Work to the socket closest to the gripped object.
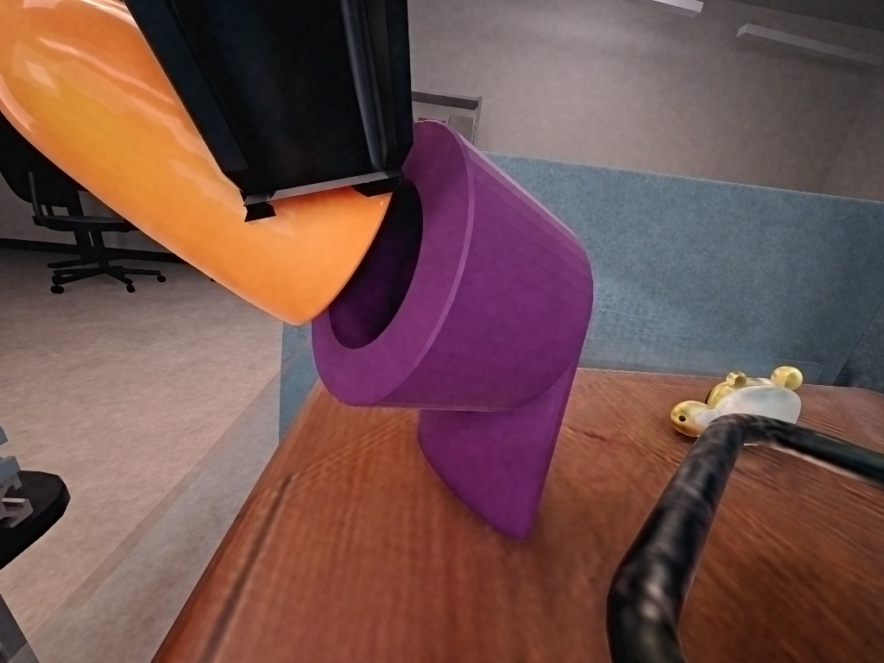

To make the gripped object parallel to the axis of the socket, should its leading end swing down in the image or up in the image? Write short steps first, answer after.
Leading end at (344, 242)
30 mm back along its center line: (151, 122)
If it were straight, that would be at (133, 158)
The difference has a component of 41.7 px up in the image
At about 7.6 px/mm, that's 41.7 / 7.6 = 5.5 mm
Its rear end leans asin(5.5 / 30) = 11° that way, so its leading end points down in the image
So: up

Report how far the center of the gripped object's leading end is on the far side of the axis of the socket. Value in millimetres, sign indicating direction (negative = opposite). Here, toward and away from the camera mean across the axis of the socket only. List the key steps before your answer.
Leading end at (344, 242), socket at (367, 262)
Gap along the axis ≈ 6.5 mm
Pushed straight in, it lands at (373, 254)
Its miss has a component of 3.2 px closer to the camera
Scale that way ≈ 2.07 px/mm
Offset = 3.2 / 2.07 = 1.5 mm
So: -1.5

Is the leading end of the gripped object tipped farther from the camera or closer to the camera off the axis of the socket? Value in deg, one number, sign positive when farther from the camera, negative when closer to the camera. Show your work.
If it were straight, the gripped object would be seen about 70° from end-on
It's seen about 75° from end-on
Its rear end leans 75 - 70 = 5° farther from the camera, so its leading end points closer to the camera
So: -5
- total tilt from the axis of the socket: 11°
